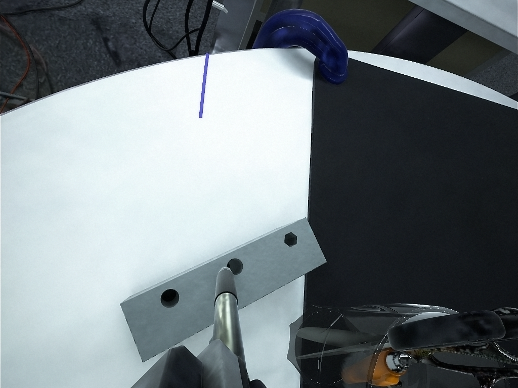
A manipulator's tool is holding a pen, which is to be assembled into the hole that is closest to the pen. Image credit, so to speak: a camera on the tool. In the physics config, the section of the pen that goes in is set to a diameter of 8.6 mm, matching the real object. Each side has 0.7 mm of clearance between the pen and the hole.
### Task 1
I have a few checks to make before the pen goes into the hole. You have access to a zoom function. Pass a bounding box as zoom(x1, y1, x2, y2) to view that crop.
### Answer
zoom(170, 210, 270, 310)
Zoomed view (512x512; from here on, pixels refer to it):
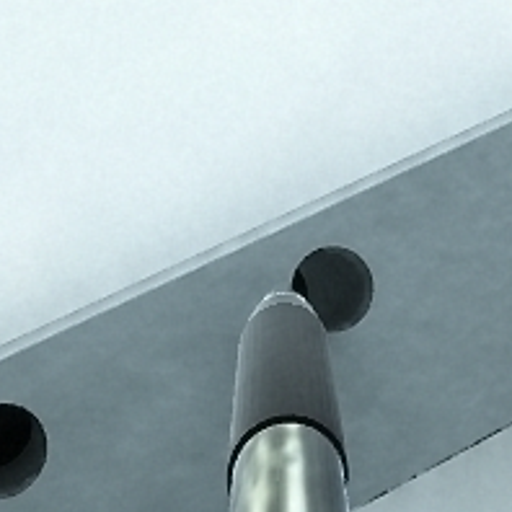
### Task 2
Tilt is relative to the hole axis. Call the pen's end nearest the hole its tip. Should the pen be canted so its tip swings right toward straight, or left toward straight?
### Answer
Left
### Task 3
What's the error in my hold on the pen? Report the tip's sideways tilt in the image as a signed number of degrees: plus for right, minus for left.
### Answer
10.0°
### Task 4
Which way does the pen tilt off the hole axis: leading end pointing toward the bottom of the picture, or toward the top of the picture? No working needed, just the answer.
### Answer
up
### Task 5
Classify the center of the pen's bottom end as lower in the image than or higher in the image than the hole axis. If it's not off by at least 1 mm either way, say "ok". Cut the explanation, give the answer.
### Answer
ok
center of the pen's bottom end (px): (282, 291)
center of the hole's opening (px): (332, 289)
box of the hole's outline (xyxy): [291, 246, 373, 332]
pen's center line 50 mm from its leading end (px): (286, 409)
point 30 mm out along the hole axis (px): (397, 284)
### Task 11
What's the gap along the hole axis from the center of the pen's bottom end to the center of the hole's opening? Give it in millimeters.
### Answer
Unclear when looking along the axis: about 3 to 23 mm. A side view would settle it.
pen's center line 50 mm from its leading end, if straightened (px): (394, 283)
